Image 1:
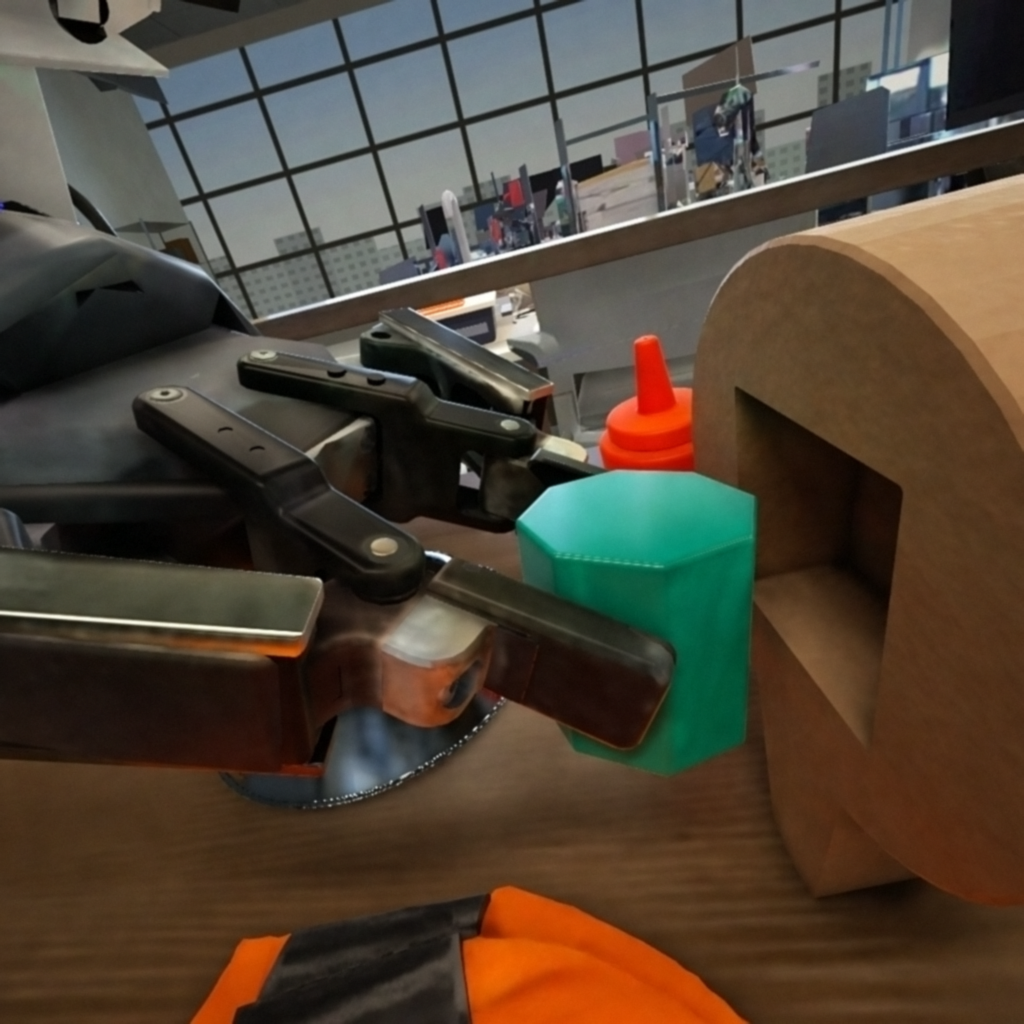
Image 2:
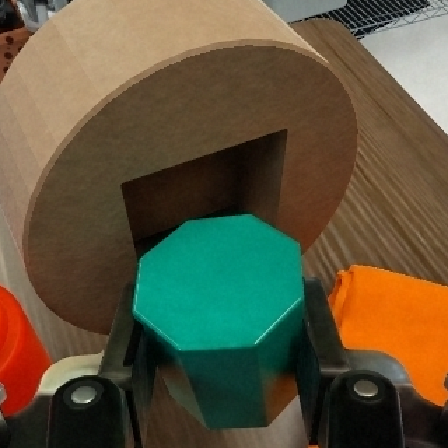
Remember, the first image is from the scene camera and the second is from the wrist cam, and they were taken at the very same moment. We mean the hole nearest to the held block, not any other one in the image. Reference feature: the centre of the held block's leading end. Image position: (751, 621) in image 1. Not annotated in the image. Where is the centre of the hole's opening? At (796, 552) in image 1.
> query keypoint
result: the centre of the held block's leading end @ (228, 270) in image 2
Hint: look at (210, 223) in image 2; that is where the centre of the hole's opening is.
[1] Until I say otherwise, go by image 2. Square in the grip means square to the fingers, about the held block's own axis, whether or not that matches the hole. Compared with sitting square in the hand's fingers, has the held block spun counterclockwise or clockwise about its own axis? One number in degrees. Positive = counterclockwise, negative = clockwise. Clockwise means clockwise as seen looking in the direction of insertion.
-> 7
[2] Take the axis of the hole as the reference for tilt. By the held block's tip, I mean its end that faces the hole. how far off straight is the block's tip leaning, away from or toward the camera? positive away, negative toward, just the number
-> +13°
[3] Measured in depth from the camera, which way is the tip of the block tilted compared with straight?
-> Away from the camera
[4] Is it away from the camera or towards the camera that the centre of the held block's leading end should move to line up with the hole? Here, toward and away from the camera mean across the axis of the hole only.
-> Towards
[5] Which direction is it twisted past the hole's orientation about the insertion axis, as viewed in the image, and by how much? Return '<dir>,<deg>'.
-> counterclockwise,7
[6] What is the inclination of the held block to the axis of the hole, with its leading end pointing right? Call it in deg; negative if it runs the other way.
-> 23
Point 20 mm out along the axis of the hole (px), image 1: (672, 581)
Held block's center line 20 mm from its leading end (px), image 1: (631, 607)
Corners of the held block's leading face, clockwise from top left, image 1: (757, 491), (755, 541), (744, 751), (747, 679)
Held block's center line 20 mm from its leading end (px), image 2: (230, 330)
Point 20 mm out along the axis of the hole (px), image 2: (248, 277)
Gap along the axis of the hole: 8.0 mm
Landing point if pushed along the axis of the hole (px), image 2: (215, 250)
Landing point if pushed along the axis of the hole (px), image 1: (798, 611)
